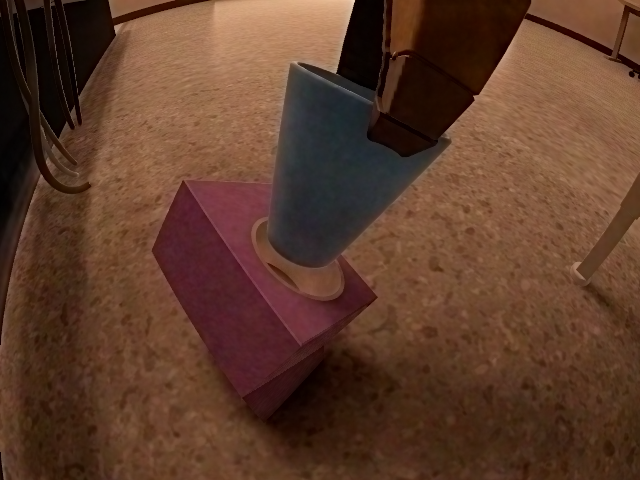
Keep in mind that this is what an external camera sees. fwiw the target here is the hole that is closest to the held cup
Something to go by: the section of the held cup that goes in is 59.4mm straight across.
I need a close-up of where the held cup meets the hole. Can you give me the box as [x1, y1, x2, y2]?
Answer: [170, 0, 480, 310]
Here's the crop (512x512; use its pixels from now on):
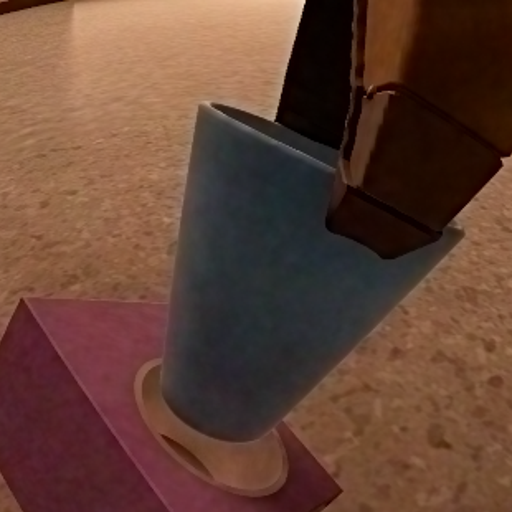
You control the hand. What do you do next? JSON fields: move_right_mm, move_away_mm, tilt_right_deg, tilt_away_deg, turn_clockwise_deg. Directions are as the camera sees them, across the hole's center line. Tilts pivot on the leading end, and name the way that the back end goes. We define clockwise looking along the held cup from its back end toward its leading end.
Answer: {"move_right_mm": 3.9, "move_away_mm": 2.5, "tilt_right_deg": 11, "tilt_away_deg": 5, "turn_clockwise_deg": 0}
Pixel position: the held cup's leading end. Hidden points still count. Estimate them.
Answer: [215, 404]
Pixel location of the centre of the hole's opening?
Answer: [215, 421]
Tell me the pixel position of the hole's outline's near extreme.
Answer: [184, 460]
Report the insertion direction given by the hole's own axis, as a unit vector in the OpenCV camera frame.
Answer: [-0.58, 0.68, 0.44]
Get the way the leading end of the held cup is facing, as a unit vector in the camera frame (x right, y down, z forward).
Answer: [-0.40, 0.76, 0.51]
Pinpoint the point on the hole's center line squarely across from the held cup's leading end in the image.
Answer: [226, 409]
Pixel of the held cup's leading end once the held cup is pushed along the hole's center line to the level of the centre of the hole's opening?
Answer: [204, 417]
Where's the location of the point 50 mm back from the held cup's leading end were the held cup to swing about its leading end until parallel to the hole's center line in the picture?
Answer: [304, 296]
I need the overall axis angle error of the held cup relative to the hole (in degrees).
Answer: 12°
